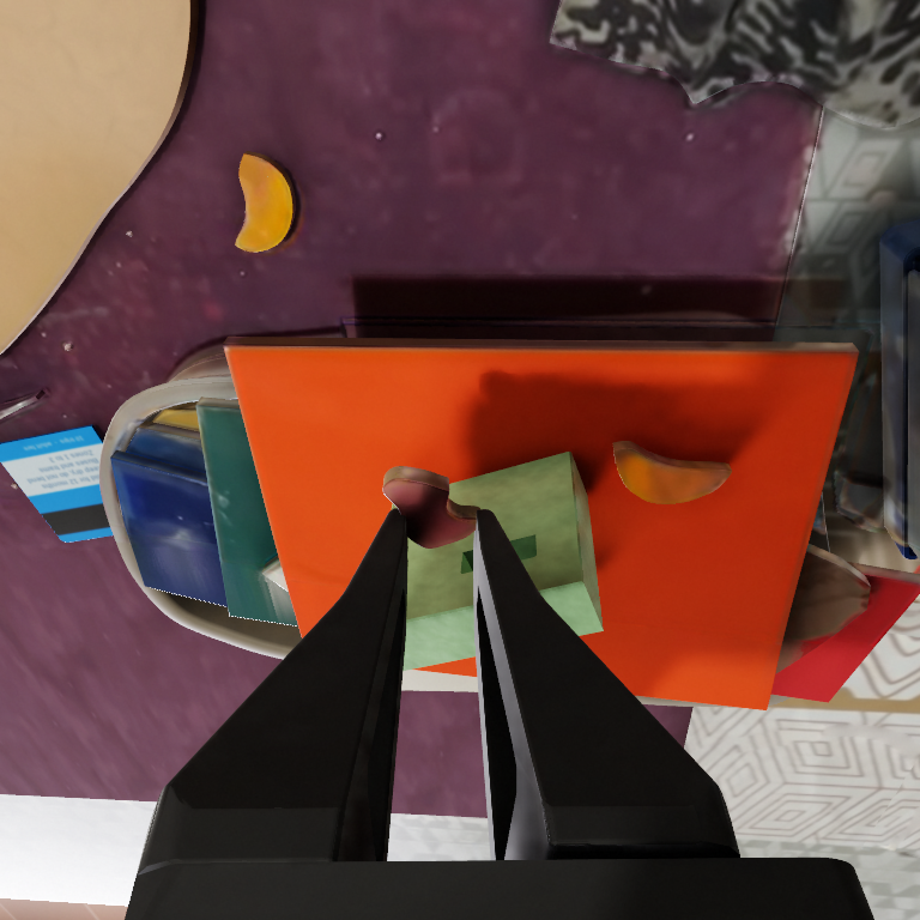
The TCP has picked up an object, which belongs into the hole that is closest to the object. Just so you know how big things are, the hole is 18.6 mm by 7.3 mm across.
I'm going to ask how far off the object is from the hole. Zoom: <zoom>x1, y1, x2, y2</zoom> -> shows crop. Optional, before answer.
<zoom>270, 360, 680, 770</zoom>
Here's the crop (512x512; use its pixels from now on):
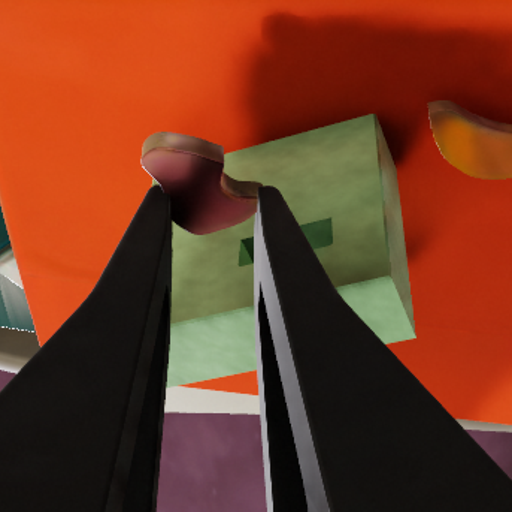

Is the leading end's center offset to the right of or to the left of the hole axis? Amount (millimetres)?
6.6 mm left

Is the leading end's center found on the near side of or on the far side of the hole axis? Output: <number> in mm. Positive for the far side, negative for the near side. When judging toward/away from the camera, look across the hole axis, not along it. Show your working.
Leading end at (230, 219), hole at (285, 242)
Gap along the axis ≈ 20.8 mm
Pushed straight in, it lands at (275, 304)
Its miss has a component of 50.5 px to the near side
Scale that way ≈ 3.74 px/mm
Offset = 50.5 / 3.74 = 13.5 mm
Final answer: -13.5

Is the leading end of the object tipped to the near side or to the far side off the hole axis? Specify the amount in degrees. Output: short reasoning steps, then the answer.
If it were straight, the object would be seen about 53° from end-on
It's seen about 47° from end-on
Its back end leans 53 - 47 = 6° to the near side, so its leading end points to the far side
Final answer: 6° to the far side

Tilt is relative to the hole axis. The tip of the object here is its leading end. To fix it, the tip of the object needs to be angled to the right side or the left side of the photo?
It needs to be angled to the left side.
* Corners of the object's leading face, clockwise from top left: (198, 222), (263, 198), (264, 215), (198, 240)
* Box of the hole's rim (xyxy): [237, 217, 332, 267]
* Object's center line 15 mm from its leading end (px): (181, 165)
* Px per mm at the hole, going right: 5.4
